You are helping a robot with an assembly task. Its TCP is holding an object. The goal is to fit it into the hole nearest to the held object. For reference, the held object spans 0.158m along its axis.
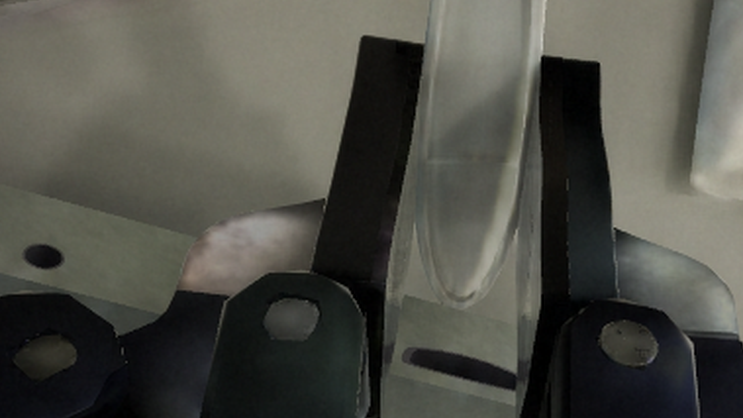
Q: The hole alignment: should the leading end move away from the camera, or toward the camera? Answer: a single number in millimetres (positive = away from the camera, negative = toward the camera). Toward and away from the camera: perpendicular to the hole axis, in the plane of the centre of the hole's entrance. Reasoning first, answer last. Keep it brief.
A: Leading end at (458, 304), hole at (465, 367)
Gap along the axis ≈ 8.1 mm
Pushed straight in, it lands at (438, 349)
Its miss has a component of 5.3 px away from the camera
Scale that way ≈ 4.92 px/mm
Offset = 5.3 / 4.92 = 1.1 mm
=> -1.1
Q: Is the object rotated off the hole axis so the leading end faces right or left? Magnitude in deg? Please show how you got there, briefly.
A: Leading end at (458, 304)
30 mm back along its center line: (479, 102)
If it were straight, that would be at (544, 111)
The difference has a component of 62.1 px left
At about 8.94 px/mm, that's 62.1 / 8.94 = 6.9 mm
Its back end leans asin(6.9 / 30) = 13° that way, so its leading end points right
=> 13° right
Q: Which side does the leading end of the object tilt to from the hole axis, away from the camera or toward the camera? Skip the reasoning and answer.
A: Away
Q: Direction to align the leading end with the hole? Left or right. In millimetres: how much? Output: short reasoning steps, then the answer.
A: Leading end at (458, 304), hole at (465, 367)
Gap along the axis ≈ 8.1 mm
Pushed straight in, it lands at (438, 349)
Its miss has a component of 31.8 px left
Scale that way ≈ 7.66 px/mm
Offset = 31.8 / 7.66 = 4.2 mm
=> 4.2 mm right
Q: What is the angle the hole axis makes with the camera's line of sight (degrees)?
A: 50
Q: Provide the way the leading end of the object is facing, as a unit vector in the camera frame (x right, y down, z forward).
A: [-0.10, 0.75, 0.65]
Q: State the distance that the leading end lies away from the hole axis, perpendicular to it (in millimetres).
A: 4.3
